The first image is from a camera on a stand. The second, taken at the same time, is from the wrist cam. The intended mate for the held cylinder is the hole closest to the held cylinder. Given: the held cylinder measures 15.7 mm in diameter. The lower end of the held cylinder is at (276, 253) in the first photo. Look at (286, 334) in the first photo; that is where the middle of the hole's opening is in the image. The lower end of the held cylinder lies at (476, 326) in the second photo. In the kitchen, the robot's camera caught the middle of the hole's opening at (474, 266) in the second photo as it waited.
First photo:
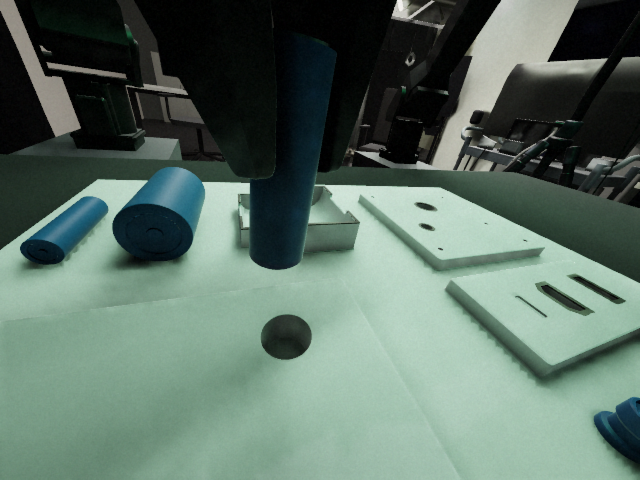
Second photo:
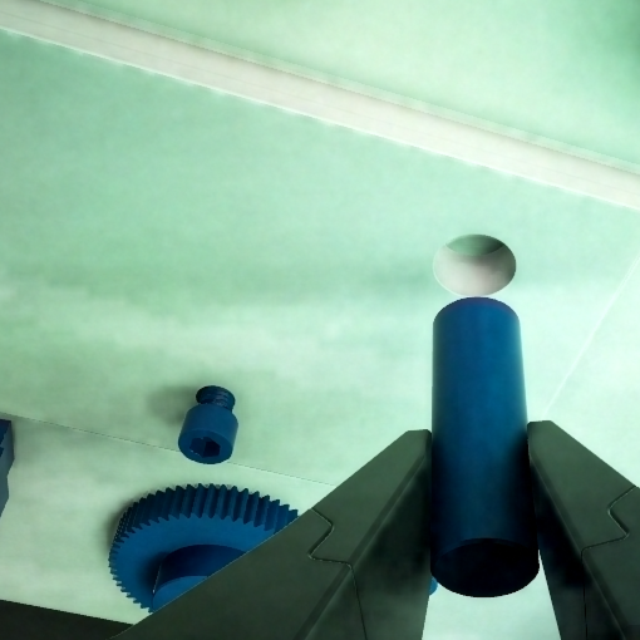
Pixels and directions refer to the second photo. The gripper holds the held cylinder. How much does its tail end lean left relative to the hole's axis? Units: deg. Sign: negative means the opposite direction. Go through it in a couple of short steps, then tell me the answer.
Leading end at (476, 326)
30 mm back along its center line: (481, 463)
If it were straight, that would be at (476, 459)
The difference has a component of 4.5 px right
At about 6.38 px/mm, that's 4.5 / 6.38 = 0.7 mm
Its tail end leans asin(0.7 / 30) = 1° that way, so its leading end points left
=> -1

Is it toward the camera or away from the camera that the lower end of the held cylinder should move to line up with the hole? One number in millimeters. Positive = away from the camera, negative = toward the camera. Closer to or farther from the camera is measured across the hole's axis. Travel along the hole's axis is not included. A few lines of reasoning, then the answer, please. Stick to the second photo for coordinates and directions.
The second photo: leading end at (476, 326), hole at (474, 266)
The first photo: leading end at (276, 253), hole at (286, 334)
Let g be the gap along the axis, d the offset away from the second photo's camera, and s the offset to the right in the second photo
s ≈ 0.3 mm
In the second photo it looks 10.6 mm out along the axis: 0.65 g + 0.76 d = 10.6
In the first photo it looks 22.2 mm out along the axis: 0.57 g - 0.66 d + 0.48 s = 22.2
Solving: g = 27.6 mm, d = -9.6 mm
=> 9.6

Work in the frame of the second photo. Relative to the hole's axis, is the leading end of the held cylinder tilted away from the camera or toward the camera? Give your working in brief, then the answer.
If it were straight, the held cylinder would be seen about 44° from end-on
It's seen about 46° from end-on
Its tail end leans 46 - 44 = 2° away from the camera, so its leading end points toward the camera
=> Toward
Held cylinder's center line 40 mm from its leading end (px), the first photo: (290, 98)
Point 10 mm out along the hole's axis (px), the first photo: (288, 314)
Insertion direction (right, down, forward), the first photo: [-0.14, 0.84, 0.52]
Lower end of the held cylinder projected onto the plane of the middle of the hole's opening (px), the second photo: (476, 230)
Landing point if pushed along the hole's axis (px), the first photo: (273, 314)

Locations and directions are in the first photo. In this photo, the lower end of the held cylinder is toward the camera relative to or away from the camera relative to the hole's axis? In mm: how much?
Away, 8.1 mm

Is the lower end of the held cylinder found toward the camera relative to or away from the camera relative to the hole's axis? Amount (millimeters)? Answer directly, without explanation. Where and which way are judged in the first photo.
Away, 8.1 mm
